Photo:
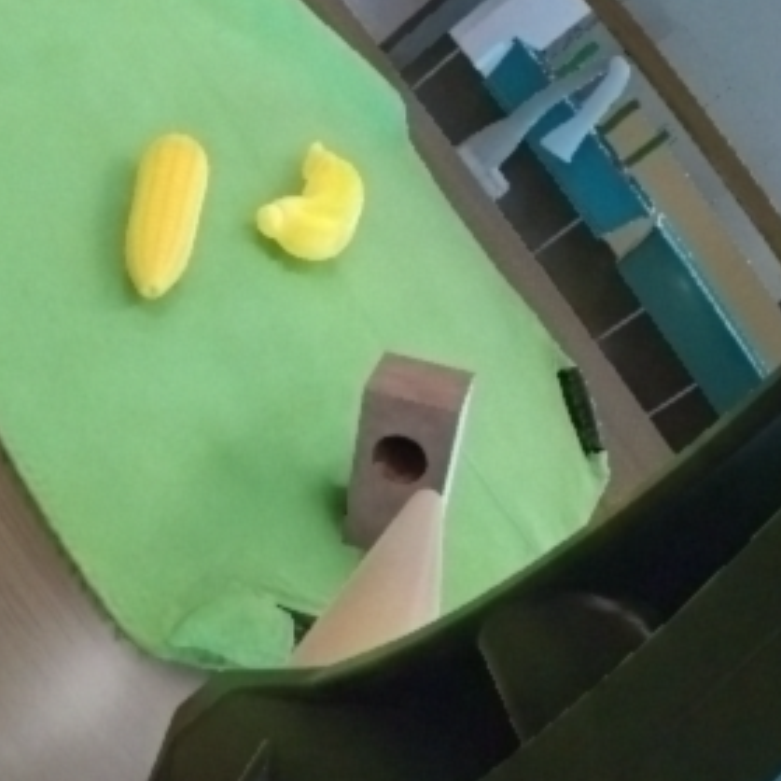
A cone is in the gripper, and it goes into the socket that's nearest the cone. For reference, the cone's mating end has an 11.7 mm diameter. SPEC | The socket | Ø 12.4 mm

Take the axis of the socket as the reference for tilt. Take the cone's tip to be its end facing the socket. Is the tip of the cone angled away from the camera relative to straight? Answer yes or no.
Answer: no
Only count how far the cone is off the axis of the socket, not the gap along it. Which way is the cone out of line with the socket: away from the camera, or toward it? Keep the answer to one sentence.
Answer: It is out of line toward the camera.
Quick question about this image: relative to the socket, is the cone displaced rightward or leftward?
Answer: It's displaced rightward.
